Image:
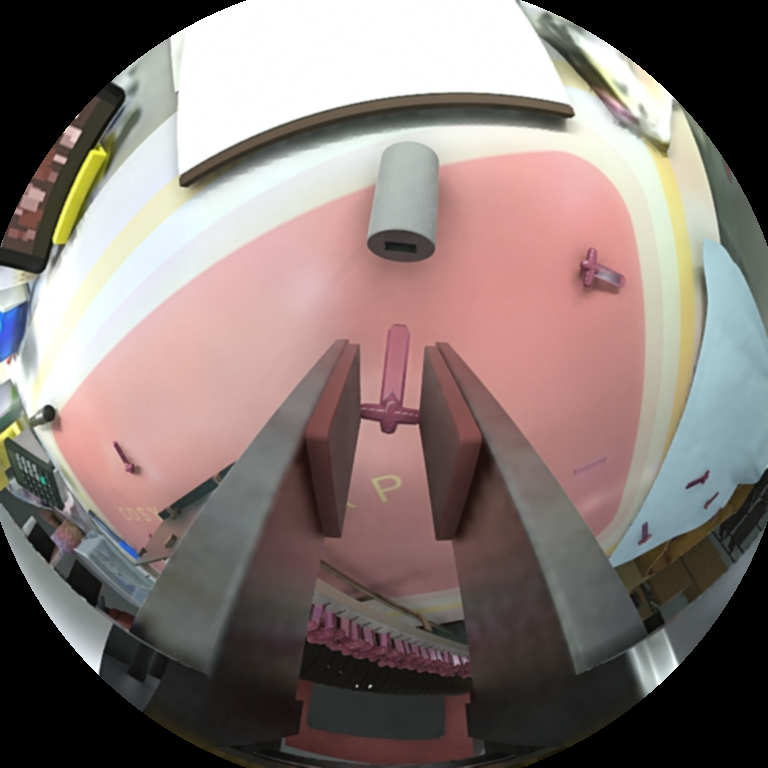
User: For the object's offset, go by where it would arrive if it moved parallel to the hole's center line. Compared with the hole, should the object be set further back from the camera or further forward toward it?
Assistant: Further forward
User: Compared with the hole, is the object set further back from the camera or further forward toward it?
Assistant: Further back
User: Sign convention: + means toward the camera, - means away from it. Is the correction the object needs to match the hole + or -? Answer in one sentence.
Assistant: The correction is +.
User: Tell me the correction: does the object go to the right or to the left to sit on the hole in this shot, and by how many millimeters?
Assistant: To the left, 2.1 millimeters
